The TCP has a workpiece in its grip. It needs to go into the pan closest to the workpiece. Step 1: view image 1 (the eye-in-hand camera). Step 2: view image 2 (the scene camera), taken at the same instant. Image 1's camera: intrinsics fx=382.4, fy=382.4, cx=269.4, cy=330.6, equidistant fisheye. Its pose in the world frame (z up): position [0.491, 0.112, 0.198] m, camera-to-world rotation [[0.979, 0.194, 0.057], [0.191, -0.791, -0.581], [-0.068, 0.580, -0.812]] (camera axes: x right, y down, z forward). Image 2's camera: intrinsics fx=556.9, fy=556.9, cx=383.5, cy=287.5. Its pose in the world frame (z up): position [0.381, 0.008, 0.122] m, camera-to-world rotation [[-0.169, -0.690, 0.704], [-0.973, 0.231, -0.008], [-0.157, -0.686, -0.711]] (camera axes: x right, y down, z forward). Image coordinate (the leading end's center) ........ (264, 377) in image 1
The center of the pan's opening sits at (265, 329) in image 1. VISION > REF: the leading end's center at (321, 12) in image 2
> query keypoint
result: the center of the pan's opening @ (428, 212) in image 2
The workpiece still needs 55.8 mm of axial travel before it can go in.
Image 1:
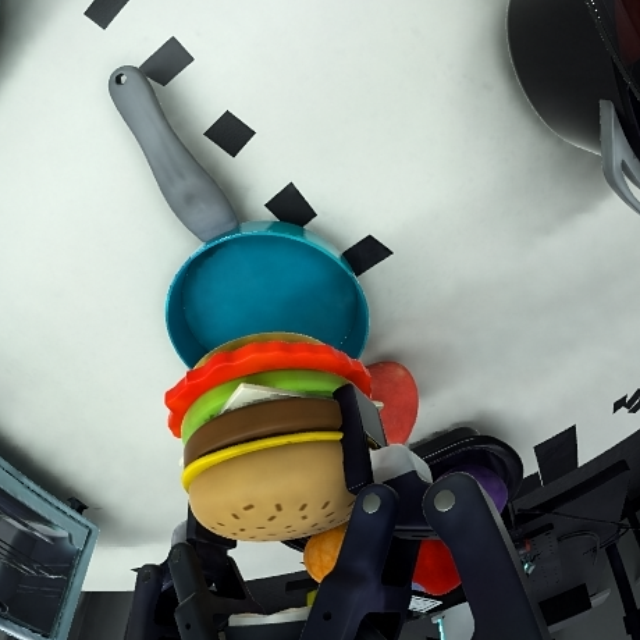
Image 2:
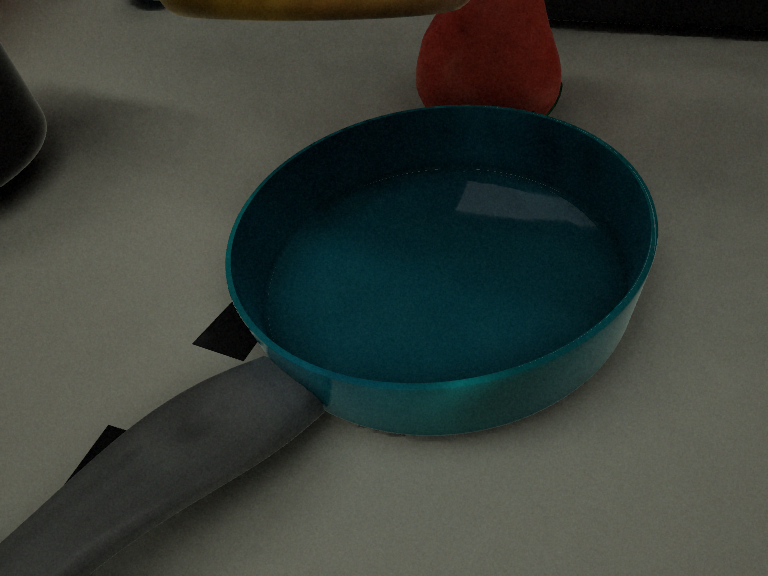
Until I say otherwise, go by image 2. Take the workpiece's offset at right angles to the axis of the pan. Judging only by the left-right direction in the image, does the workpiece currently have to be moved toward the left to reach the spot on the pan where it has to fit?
No
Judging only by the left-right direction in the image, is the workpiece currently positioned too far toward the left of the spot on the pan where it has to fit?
Yes
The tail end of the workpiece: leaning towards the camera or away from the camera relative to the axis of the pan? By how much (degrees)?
16° away
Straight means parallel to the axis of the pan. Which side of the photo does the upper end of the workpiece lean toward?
The right.
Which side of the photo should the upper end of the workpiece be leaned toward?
The left.
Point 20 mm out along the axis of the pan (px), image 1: (262, 352)
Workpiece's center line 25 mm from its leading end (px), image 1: (274, 431)
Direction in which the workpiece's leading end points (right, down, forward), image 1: [-0.15, -0.75, 0.65]
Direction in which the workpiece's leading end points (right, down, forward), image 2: [0.01, 0.87, 0.50]
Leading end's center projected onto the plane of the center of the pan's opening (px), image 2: (369, 223)
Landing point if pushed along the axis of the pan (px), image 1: (273, 305)
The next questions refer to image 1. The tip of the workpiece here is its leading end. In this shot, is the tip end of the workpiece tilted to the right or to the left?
It's tilted to the left.
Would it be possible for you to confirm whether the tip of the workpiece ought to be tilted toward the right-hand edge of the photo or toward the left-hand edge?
It ought to be tilted toward the right-hand edge.
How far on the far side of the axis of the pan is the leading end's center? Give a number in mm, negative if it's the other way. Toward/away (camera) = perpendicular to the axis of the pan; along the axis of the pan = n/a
-16.4
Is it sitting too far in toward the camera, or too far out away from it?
Too far in toward the camera
